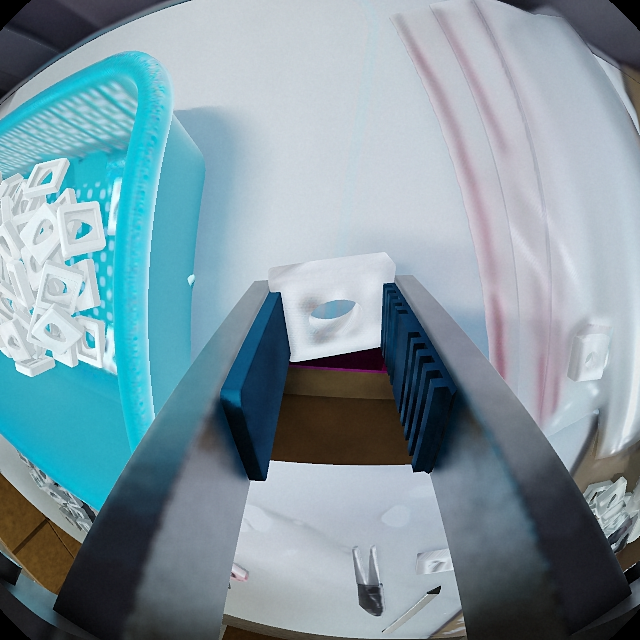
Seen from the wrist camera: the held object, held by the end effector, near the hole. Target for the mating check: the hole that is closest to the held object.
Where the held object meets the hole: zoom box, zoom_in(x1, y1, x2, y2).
zoom_in(200, 130, 450, 380)
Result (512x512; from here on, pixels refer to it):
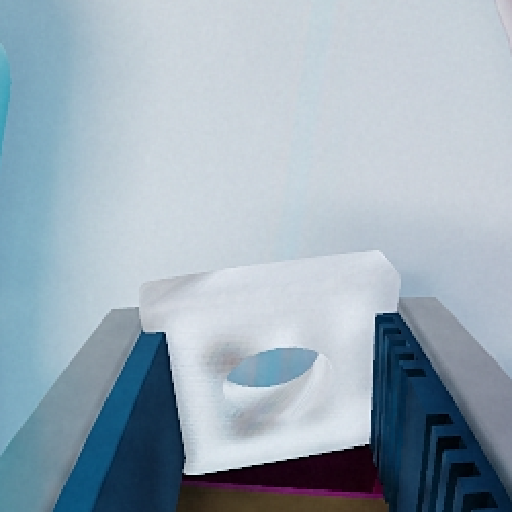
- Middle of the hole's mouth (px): (276, 460)
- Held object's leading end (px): (277, 446)
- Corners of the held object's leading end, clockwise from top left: (178, 447), (363, 415), (377, 445), (183, 479)
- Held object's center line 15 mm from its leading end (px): (274, 368)
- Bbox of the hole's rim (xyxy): [150, 427, 399, 494]
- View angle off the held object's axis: 46.0°
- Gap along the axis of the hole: 0.3 cm
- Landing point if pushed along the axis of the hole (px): (275, 461)
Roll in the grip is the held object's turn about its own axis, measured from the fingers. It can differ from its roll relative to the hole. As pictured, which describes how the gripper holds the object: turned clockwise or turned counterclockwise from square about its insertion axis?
It's held turned counterclockwise from square.
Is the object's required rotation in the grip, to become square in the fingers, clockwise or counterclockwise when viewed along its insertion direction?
Clockwise
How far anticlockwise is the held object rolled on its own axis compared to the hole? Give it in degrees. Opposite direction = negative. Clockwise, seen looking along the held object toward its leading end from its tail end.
11.0
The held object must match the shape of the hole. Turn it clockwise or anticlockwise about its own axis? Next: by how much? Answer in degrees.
11.0° clockwise
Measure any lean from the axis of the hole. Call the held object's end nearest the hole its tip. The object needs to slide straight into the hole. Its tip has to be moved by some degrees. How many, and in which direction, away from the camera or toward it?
7.7 degrees, toward the camera.
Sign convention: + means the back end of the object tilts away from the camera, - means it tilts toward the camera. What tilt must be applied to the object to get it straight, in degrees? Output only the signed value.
+7.7
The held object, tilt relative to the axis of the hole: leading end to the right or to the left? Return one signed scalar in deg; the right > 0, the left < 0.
7.4
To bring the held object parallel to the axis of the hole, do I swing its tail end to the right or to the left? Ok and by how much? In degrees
7.4° right
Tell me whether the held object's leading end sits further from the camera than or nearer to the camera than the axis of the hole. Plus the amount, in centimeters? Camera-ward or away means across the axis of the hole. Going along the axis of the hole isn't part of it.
0.0 cm
